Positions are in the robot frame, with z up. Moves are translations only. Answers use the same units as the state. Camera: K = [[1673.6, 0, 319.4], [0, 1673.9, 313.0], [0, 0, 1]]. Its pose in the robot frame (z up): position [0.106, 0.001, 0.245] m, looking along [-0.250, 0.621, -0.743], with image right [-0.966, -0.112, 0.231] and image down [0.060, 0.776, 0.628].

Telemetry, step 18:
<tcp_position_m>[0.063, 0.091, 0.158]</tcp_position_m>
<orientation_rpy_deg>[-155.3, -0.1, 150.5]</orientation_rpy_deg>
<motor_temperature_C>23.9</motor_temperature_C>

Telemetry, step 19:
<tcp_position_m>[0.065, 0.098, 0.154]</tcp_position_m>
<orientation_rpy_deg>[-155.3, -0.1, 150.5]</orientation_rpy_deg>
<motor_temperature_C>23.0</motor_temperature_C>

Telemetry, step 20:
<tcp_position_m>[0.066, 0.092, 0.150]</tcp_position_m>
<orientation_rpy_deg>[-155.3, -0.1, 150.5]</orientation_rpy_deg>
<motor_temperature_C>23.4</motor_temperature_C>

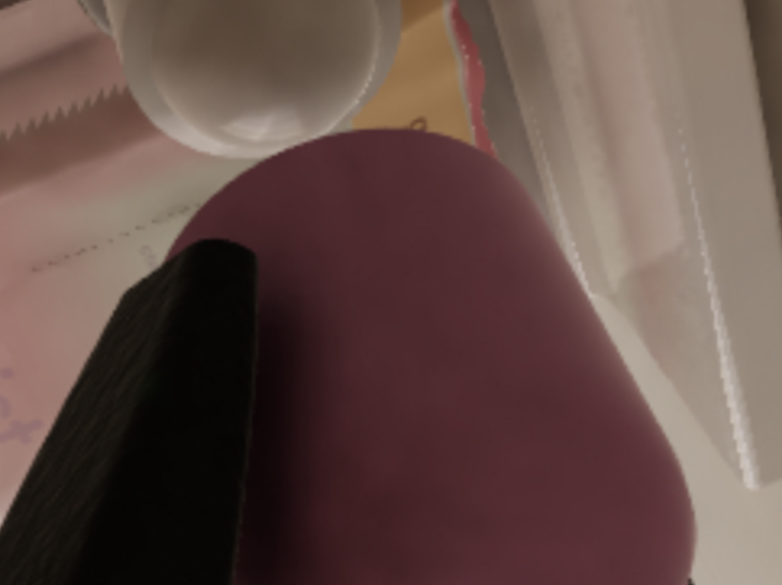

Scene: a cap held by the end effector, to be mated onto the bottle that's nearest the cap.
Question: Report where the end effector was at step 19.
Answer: [0.065, 0.098, 0.154]

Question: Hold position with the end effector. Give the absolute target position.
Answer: [0.066, 0.092, 0.150]
